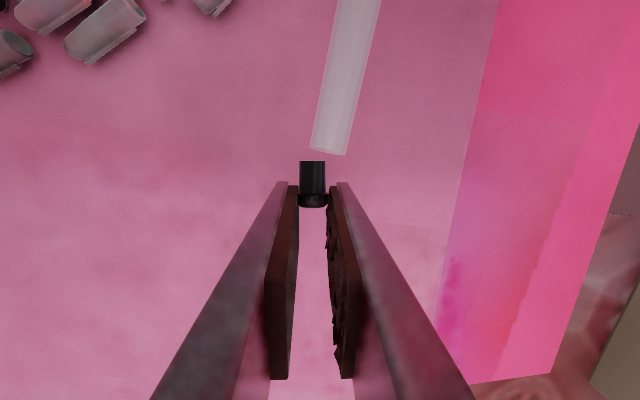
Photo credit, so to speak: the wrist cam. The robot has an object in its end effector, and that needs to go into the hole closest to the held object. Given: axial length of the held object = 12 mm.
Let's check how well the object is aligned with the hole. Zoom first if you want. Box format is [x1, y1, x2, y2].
[270, 120, 380, 230]
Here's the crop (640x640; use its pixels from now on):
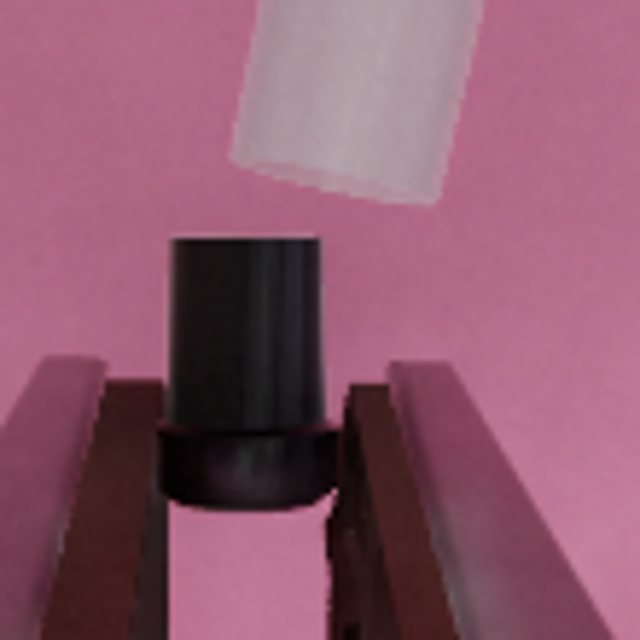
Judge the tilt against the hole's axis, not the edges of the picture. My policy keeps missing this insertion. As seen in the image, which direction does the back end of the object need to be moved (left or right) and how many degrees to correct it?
Left, 12.0 degrees
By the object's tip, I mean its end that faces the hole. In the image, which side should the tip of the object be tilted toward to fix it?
Right
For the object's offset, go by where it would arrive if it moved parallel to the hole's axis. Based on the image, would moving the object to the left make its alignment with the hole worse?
Yes
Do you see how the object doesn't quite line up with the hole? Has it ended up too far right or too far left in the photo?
It's ended up too far left.
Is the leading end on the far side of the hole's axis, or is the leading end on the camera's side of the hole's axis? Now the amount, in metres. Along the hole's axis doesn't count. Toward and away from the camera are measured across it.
Hard to tell from this view: somewhere between 0.0080 m to the camera's side and 0.0030 m to the far side. A closer look or another angle would help.
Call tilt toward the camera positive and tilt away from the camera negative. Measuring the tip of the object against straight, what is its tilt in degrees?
-7.6°
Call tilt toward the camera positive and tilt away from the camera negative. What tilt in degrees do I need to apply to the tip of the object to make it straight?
+7.6°
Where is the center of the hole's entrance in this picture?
(333, 180)
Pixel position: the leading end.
(246, 237)
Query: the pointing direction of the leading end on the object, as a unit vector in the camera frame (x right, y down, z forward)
[0.00, -0.99, -0.15]
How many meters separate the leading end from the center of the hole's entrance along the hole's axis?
0.0033 m
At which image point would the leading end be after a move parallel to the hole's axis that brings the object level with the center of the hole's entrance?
(260, 165)
